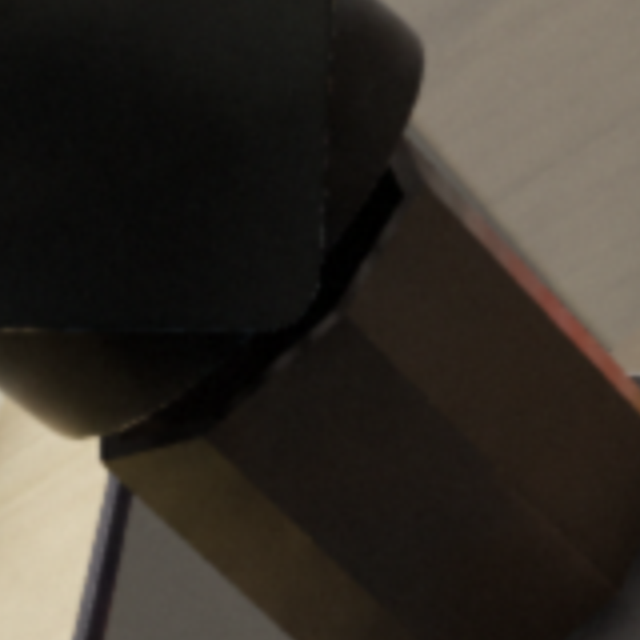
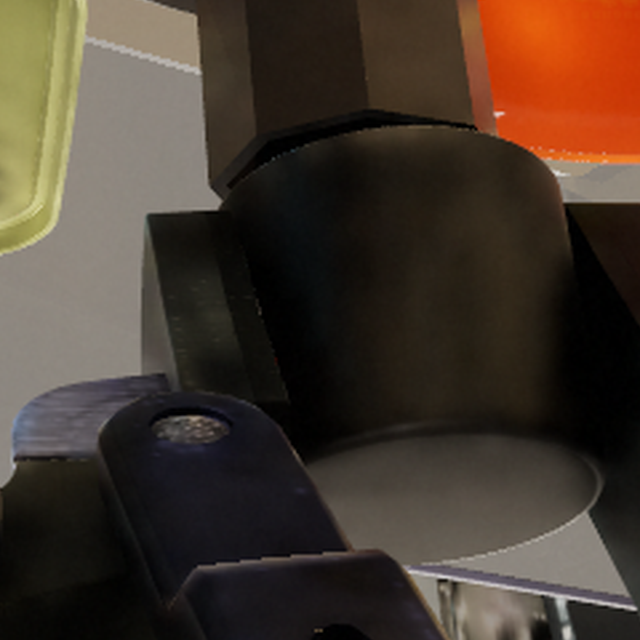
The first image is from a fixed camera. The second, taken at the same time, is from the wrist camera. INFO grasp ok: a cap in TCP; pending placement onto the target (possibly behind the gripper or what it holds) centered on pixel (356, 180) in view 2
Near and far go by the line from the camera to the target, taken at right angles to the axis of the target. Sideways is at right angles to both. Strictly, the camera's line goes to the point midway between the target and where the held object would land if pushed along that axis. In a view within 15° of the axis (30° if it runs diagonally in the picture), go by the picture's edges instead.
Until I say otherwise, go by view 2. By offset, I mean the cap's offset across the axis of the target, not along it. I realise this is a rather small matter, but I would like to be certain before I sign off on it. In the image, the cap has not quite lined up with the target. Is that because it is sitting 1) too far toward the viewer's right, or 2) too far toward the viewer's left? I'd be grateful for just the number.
1
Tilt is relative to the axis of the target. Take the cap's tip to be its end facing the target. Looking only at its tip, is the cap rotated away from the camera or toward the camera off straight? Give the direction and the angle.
Away from the camera, 4°
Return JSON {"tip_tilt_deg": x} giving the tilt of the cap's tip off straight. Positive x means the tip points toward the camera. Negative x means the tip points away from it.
{"tip_tilt_deg": -4}
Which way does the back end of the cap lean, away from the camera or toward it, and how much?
Toward the camera, 4 degrees.
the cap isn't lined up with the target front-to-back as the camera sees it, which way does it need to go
forward, toward the camera
